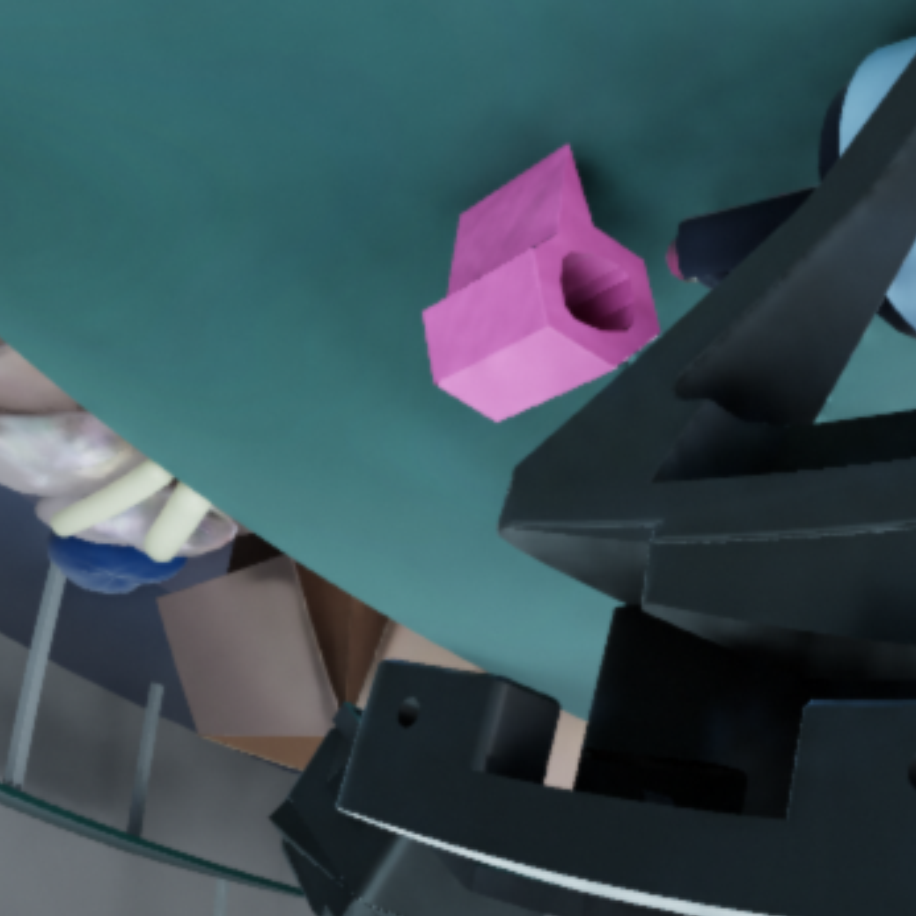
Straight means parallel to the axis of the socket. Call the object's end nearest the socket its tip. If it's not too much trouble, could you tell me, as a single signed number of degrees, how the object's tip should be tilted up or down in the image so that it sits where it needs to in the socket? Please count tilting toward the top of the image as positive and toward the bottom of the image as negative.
-12°

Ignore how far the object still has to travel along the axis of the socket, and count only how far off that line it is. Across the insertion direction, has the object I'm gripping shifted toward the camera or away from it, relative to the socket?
It has shifted away from the camera.

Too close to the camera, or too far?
Too far.
